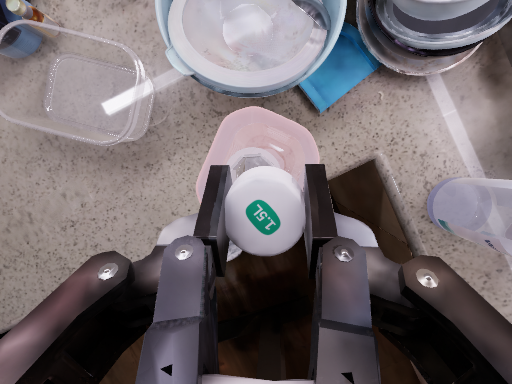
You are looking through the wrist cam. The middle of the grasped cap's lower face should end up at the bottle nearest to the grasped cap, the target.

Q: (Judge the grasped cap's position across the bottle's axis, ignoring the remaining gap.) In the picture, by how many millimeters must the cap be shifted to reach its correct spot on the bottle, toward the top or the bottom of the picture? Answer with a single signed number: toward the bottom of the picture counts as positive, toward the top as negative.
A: -9 mm
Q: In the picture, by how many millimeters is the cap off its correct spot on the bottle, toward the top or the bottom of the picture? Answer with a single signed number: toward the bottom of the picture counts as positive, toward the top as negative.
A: +9 mm
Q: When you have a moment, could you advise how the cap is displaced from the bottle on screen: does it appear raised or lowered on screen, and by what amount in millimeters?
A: Lowered, 9 mm
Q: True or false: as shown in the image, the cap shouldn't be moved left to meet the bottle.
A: False
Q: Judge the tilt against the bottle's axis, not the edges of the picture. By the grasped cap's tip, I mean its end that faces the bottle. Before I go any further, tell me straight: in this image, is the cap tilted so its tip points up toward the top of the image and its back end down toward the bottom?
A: Yes
